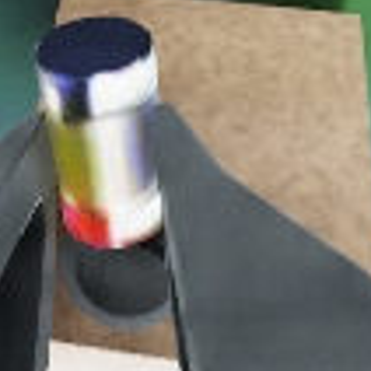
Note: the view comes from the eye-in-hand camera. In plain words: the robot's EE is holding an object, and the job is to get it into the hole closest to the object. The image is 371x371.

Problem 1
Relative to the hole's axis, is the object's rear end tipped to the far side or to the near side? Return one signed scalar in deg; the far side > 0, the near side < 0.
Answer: 23.4

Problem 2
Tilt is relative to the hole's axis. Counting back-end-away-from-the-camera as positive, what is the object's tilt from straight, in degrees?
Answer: 23.4 degrees

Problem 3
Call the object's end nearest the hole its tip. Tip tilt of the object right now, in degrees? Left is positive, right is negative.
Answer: -6.7°

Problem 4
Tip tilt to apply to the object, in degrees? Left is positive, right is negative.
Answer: +6.7°

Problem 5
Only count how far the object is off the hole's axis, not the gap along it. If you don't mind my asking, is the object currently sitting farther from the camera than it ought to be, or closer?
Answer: farther

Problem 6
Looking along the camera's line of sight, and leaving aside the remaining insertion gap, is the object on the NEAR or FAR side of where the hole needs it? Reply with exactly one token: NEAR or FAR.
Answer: FAR
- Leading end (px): (117, 209)
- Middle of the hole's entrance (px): (127, 259)
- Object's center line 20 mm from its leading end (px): (103, 116)
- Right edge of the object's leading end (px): (171, 206)
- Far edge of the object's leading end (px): (120, 172)
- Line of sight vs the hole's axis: 20.3 degrees
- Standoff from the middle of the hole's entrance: 7.9 mm
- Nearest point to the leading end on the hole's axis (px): (127, 241)
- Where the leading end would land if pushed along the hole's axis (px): (117, 227)
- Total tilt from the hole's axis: 24.3 degrees
